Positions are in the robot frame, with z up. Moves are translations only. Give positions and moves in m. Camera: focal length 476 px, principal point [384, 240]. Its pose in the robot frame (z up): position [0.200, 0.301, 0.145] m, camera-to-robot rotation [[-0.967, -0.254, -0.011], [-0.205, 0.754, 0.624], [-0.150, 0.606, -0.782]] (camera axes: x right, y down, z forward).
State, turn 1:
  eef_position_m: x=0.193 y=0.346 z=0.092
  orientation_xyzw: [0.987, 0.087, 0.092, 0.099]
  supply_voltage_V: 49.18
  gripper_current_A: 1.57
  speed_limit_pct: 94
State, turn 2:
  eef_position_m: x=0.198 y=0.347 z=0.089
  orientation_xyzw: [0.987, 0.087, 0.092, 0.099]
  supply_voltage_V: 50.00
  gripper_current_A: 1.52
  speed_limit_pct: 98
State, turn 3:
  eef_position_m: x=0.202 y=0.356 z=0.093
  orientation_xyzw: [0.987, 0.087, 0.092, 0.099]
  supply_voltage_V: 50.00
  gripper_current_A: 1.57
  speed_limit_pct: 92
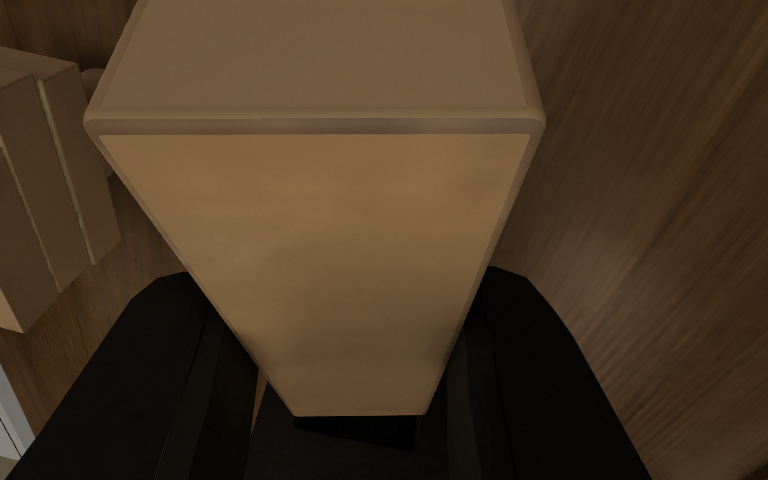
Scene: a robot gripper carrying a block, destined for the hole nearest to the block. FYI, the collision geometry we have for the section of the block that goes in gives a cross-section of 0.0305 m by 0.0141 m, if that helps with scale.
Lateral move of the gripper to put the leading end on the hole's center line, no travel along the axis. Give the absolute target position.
x=0.202 y=0.356 z=0.093
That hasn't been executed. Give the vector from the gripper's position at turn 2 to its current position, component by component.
x=0.004 y=0.009 z=0.004
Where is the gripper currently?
x=0.202 y=0.356 z=0.093
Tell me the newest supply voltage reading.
50.00 V
